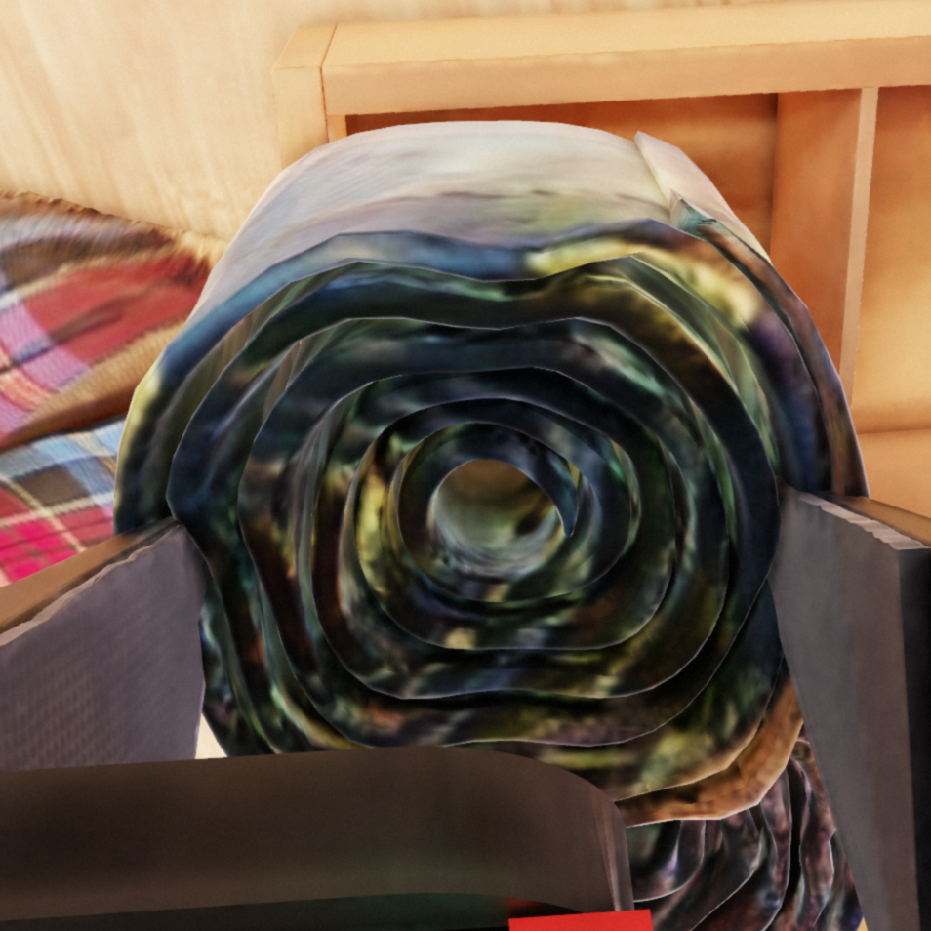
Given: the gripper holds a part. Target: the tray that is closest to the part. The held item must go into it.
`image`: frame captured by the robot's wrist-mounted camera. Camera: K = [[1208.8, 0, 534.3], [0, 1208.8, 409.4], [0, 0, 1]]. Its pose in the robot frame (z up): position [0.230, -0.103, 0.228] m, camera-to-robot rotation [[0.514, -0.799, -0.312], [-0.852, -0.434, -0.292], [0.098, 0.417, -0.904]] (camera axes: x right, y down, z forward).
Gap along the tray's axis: 4 mm
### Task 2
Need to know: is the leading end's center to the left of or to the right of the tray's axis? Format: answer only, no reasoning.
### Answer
Left
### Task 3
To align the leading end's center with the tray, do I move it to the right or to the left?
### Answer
Right
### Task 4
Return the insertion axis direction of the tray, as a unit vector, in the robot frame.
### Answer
[0.00, 0.00, -1.00]
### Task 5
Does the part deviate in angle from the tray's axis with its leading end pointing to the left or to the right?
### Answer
Right
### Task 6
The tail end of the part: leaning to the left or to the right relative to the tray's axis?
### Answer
Left
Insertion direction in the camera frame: [-0.10, -0.42, 0.90]
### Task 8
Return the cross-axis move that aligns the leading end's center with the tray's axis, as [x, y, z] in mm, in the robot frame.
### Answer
[9.5, -14.9, 0.0]
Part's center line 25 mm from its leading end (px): [496, 439]
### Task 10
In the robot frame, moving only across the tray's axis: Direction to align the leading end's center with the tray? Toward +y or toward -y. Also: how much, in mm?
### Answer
15 mm -y
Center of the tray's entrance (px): [601, 354]
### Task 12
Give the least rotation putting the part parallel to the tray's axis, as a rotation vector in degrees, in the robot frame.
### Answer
[3, 2, 0]
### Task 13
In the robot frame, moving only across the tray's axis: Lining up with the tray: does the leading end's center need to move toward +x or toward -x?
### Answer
+x
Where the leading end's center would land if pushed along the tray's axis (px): [492, 361]
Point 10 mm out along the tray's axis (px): [610, 379]
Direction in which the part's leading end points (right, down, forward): [-0.04, -0.42, 0.91]
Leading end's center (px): [494, 369]
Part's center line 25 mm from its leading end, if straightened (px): [506, 438]
